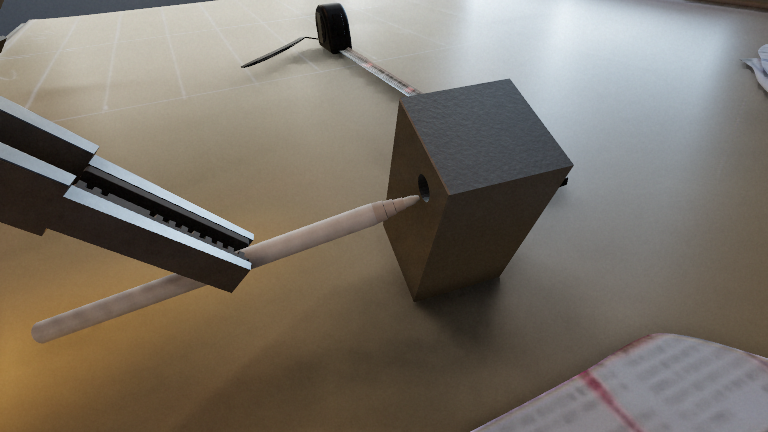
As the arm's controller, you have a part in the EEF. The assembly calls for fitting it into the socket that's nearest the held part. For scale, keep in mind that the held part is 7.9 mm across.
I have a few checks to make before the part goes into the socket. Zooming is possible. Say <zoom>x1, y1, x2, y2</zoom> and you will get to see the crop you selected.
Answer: <zoom>310, 140, 450, 280</zoom>
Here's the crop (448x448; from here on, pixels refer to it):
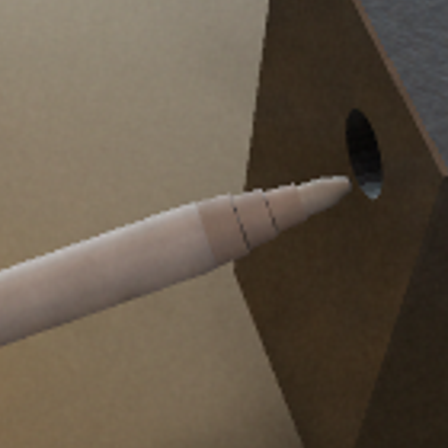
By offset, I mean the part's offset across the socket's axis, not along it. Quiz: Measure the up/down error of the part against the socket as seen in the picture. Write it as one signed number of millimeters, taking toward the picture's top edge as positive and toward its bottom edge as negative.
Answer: -2.9 mm
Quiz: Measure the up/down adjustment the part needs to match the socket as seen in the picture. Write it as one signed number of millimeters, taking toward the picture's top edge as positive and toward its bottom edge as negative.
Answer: +2.9 mm
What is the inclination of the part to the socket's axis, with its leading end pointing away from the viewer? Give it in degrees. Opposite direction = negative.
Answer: -15
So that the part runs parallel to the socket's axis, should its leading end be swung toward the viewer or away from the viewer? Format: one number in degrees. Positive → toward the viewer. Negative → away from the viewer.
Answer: -15
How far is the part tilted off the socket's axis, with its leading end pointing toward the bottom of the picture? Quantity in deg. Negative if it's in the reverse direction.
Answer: -6
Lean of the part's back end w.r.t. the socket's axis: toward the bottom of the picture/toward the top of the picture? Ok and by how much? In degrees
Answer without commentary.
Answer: down, 6°
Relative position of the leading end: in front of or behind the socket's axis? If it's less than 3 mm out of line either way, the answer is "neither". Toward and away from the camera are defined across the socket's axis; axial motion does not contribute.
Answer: neither
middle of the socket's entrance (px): (363, 153)
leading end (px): (351, 183)
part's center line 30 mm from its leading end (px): (96, 274)
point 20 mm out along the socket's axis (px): (191, 194)
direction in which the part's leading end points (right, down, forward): [0.94, -0.34, -0.02]
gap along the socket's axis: 1.9 mm
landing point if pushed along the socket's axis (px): (368, 179)
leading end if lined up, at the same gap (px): (347, 157)
